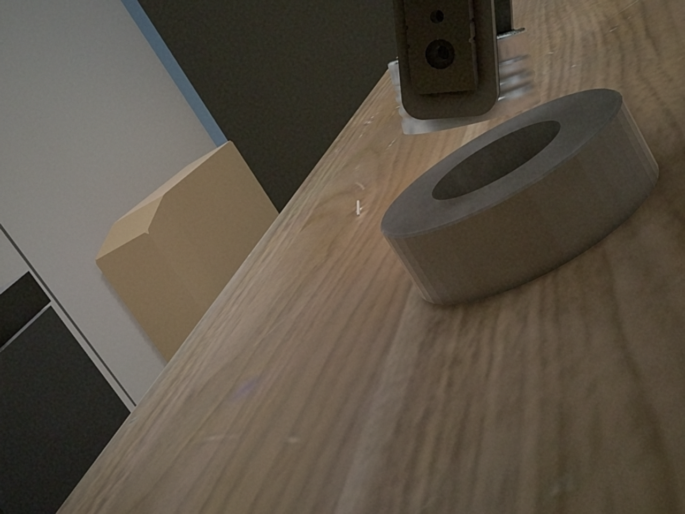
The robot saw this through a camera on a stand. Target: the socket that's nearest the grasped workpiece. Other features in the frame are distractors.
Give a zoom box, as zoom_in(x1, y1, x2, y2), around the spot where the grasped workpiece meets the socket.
zoom_in(350, 0, 630, 280)
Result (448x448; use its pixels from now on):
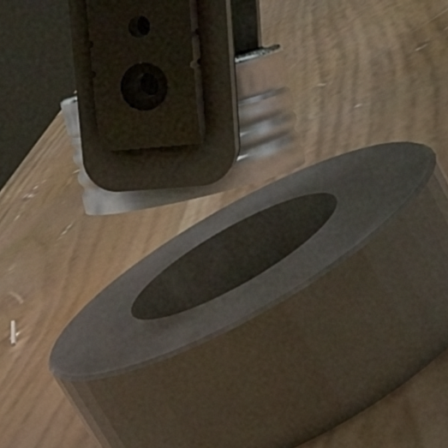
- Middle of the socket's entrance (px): [231, 255]
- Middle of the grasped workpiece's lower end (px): [194, 186]
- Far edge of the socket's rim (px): [218, 232]
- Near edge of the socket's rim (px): [246, 281]
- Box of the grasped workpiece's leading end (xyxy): [85, 159, 304, 215]
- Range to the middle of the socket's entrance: 24.5 cm
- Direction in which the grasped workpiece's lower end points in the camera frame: [0.24, 0.95, 0.21]
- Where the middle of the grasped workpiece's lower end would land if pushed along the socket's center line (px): [233, 255]

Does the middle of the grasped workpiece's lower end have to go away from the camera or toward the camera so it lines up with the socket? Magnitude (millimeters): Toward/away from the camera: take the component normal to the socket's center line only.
Away, 0.2 mm

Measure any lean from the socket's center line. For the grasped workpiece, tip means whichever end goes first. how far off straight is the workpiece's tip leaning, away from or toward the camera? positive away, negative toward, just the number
-5°

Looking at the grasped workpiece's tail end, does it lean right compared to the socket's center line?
Yes

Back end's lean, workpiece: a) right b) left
a
